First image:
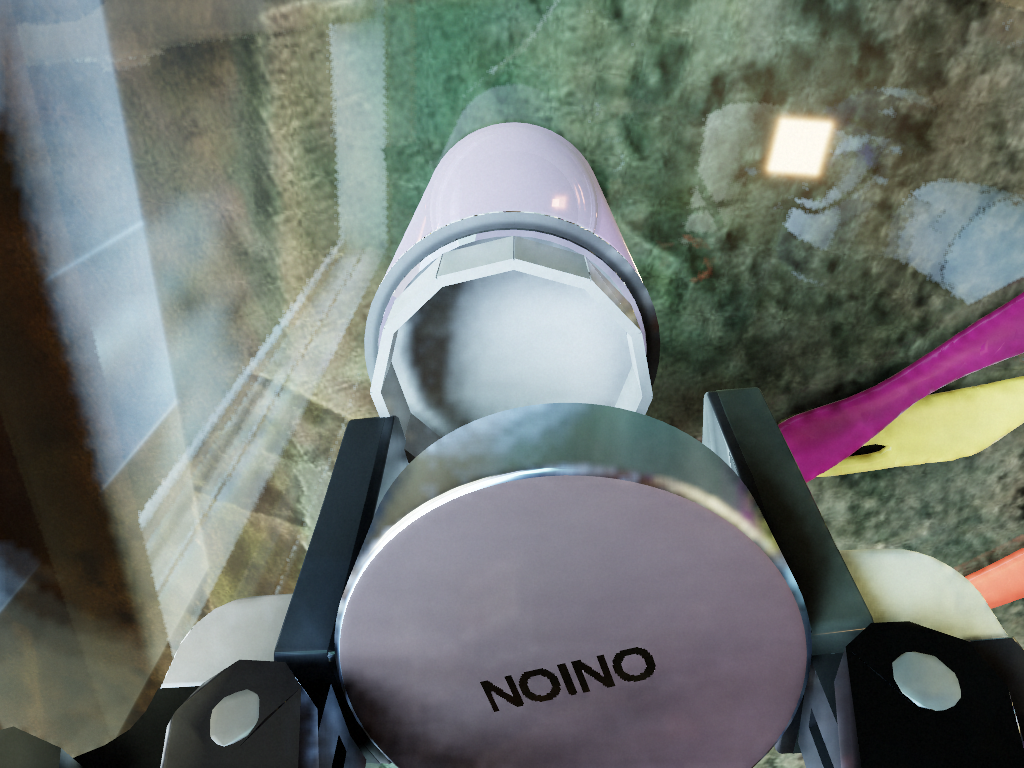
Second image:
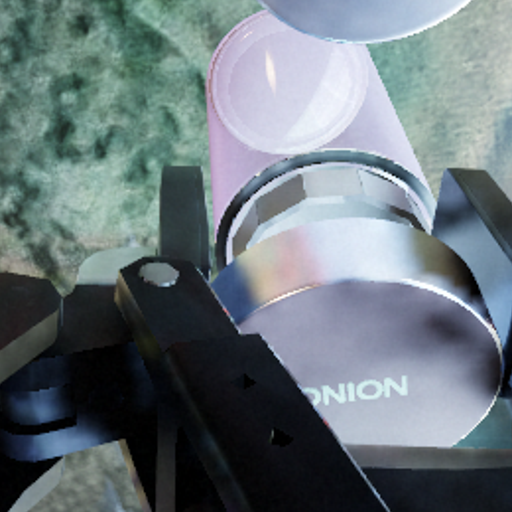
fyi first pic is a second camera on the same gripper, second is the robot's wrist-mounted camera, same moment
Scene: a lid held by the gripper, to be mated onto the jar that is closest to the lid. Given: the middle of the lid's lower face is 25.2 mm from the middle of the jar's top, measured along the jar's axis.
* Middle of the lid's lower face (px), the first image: (565, 584)
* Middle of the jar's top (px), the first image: (512, 394)
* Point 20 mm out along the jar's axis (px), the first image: (511, 487)
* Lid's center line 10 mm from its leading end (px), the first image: (567, 654)
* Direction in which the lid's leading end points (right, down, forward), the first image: [0.05, -0.40, 0.92]
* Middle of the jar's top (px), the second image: (335, 282)
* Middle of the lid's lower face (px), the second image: (335, 327)
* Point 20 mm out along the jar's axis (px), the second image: (353, 354)
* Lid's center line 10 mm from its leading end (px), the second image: (346, 376)
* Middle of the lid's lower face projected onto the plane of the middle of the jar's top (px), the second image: (315, 237)
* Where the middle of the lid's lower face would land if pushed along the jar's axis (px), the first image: (553, 450)
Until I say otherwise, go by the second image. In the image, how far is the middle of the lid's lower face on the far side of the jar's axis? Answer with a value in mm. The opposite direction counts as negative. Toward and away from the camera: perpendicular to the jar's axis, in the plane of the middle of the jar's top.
-10.6
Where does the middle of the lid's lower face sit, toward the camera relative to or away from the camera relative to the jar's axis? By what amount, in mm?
Toward, 10.6 mm
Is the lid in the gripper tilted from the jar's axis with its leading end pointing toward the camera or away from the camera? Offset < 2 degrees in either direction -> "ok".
Toward
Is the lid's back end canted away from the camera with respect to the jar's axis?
Yes
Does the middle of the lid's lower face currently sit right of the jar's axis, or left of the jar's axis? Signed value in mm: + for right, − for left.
-1.7
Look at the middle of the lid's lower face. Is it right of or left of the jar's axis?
Left
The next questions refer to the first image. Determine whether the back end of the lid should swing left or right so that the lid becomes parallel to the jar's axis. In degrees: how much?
Right, 2 degrees
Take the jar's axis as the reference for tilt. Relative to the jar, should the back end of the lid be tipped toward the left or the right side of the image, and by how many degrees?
Toward the right side, 2 degrees
